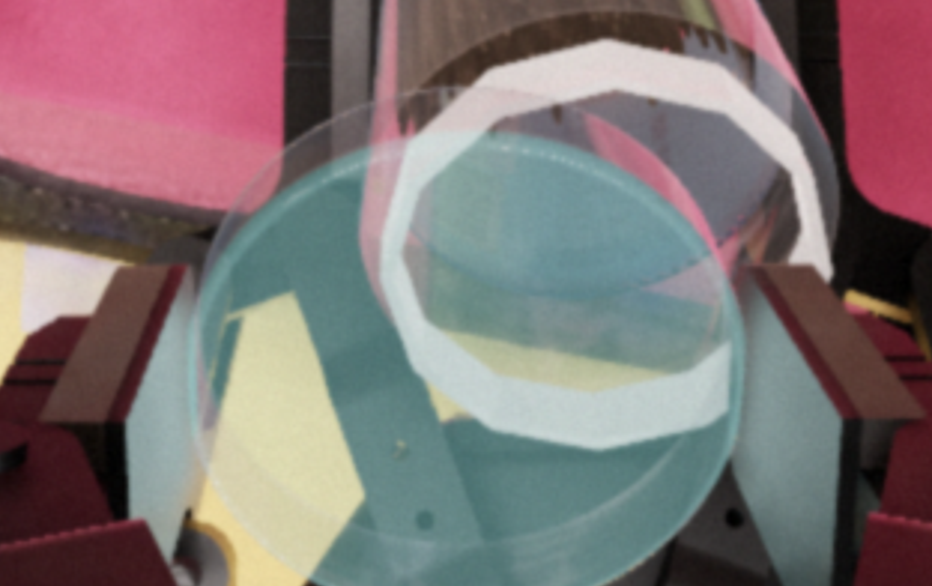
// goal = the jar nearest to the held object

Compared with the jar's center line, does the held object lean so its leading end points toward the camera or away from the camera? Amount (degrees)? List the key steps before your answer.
Leading end at (462,329)
10 mm back along its center line: (466,384)
If it were straight, that would be at (465,392)
The difference has a component of 8.2 px toward the camera
At about 8.18 px/mm, that's 8.2 / 8.18 = 1.0 mm
Its rear end leans asin(1.0 / 10) = 6° that way, so its leading end points away from the camera
Answer: away, 6 degrees

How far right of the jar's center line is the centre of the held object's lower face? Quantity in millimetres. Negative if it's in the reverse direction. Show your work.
Leading end at (462,329), jar at (606,276)
Gap along the axis ≈ 7.7 mm
Pushed straight on, it lands at (460,285)
Its miss has a component of 145.7 px left
Scale that way ≈ 9.32 px/mm
Offset = 145.7 / 9.32 = 15.6 mm
Answer: -15.6

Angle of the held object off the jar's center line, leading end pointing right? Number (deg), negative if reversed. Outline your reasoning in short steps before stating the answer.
Leading end at (462,329)
10 mm back along its center line: (466,384)
If it were straight, that would be at (465,392)
The difference has a component of 1.9 px right
At about 10.28 px/mm, that's 1.9 / 10.28 = 0.2 mm
Its rear end leans asin(0.2 / 10) = 1° that way, so its leading end points left
Answer: -1

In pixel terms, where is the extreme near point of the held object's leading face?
(430,86)

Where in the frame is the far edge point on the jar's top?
(621,448)

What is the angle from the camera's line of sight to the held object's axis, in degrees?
31 degrees

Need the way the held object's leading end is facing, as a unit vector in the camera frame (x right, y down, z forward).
[-0.02, -0.36, 0.93]

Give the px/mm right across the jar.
9.3

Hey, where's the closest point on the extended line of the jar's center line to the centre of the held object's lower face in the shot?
(614,320)
